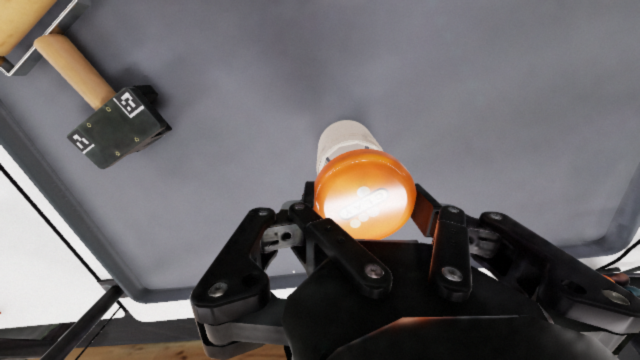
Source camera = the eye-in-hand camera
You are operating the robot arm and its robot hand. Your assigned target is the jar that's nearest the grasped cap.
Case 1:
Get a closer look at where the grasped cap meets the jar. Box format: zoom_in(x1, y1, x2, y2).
zoom_in(270, 90, 430, 250)
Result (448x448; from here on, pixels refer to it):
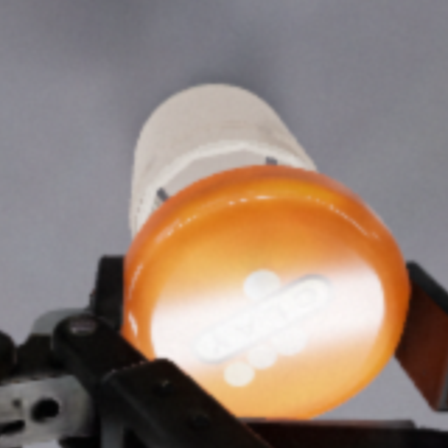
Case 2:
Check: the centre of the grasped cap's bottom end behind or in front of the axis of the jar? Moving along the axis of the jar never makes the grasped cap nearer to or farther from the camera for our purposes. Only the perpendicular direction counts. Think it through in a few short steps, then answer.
Leading end at (255, 293), jar at (233, 237)
Gap along the axis ≈ 46.6 mm
Pushed straight on, it lands at (234, 223)
Its miss has a component of 13.0 px toward the viewer
Scale that way ≈ 2.7 px/mm
Offset = 13.0 / 2.7 = 4.8 mm
Final answer: In front
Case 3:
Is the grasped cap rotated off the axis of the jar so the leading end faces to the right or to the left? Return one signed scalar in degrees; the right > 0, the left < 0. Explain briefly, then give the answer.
Leading end at (255, 293)
10 mm back along its center line: (261, 313)
If it were straight, that would be at (261, 313)
The difference has a component of 0.3 px to the right
At about 4.03 px/mm, that's 0.3 / 4.03 = 0.1 mm
Its back end leans asin(0.1 / 10) = 1° that way, so its leading end points to the left
Final answer: -1
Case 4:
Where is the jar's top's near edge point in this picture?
(207, 148)
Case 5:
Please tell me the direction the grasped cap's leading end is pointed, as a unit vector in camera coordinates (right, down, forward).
[0.00, -0.45, 0.89]
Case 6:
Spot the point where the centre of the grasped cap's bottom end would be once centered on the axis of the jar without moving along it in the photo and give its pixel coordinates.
(253, 309)
